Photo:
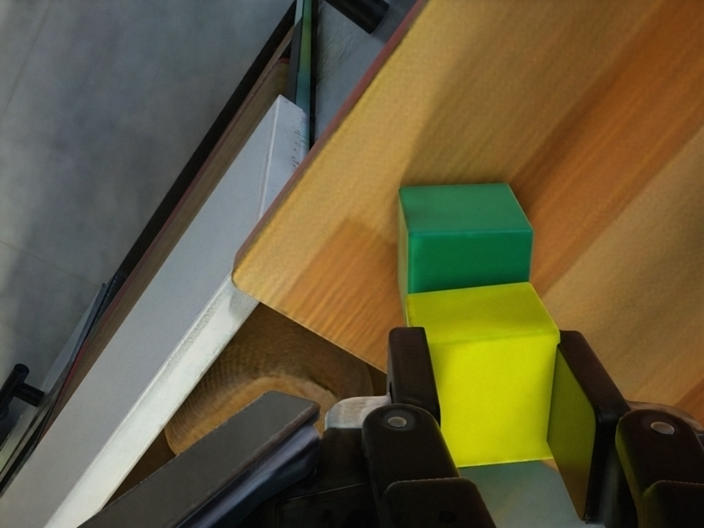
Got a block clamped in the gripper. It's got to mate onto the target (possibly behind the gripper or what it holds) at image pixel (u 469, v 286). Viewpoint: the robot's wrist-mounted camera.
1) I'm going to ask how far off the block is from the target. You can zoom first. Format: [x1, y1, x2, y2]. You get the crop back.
[250, 160, 610, 520]
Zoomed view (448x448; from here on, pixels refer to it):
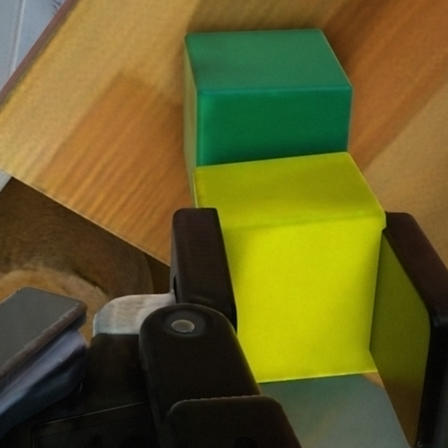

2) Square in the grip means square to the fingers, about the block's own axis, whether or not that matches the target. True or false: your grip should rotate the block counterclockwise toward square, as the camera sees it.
False

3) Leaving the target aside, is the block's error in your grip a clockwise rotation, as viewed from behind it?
No

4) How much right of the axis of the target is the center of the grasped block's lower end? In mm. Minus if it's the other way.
-3.7

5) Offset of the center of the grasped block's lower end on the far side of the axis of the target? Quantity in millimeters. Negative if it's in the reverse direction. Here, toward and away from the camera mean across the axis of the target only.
10.6

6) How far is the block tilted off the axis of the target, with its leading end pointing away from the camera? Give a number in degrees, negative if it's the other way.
10

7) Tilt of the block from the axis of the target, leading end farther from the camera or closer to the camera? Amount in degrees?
farther, 10°

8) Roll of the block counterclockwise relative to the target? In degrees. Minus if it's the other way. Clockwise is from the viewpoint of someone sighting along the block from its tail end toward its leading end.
5

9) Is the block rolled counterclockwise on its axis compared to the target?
yes

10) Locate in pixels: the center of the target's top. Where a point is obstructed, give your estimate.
[273, 158]

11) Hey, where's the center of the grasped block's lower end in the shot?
[275, 229]

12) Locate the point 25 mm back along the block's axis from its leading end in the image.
[295, 290]

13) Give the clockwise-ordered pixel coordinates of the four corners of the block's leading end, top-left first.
[191, 165], [349, 149], [355, 291], [205, 305]

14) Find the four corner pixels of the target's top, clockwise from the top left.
[198, 92], [354, 87], [342, 218], [196, 224]

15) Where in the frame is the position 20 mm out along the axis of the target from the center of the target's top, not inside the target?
[292, 214]

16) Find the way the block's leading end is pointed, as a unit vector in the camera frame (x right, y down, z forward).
[0.01, -0.31, 0.95]

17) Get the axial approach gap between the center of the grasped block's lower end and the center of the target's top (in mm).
7.7 mm

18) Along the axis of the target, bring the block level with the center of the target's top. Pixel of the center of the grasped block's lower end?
[268, 208]

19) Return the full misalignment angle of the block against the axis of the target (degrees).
10°
